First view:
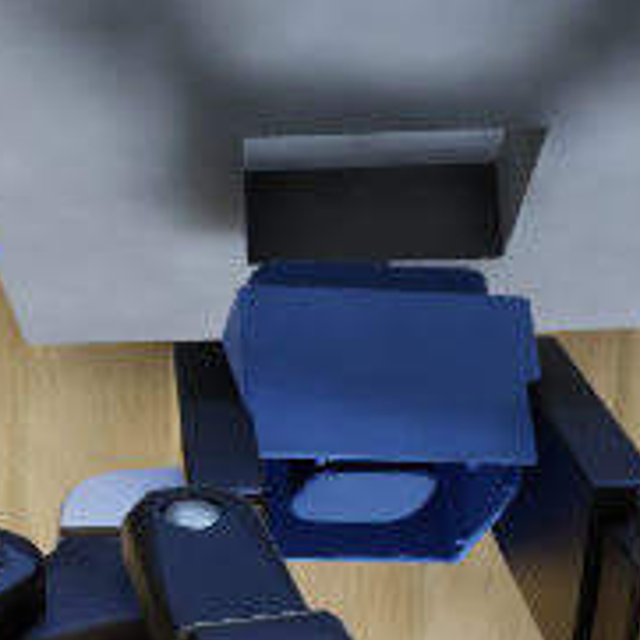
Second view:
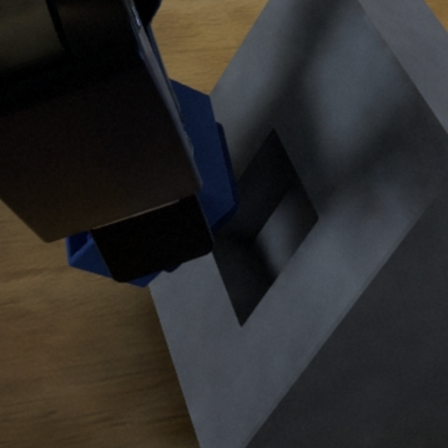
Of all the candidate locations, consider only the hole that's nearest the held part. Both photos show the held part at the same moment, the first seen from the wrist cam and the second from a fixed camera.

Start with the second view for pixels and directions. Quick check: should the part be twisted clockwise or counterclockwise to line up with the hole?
counterclockwise
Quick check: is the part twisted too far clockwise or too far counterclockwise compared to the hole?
clockwise
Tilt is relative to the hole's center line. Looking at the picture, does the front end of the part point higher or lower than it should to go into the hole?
lower
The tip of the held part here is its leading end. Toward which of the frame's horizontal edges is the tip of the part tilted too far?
Toward the bottom edge
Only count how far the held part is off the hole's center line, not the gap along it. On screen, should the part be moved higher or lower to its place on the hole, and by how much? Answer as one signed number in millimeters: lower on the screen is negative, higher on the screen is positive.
-2 mm
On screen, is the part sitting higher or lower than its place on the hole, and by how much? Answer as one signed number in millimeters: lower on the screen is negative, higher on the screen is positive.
+2 mm
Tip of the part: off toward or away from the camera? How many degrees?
Away, 5°
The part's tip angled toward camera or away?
away
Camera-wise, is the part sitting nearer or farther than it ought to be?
farther
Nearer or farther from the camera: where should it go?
nearer
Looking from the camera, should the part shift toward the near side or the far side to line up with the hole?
Near side
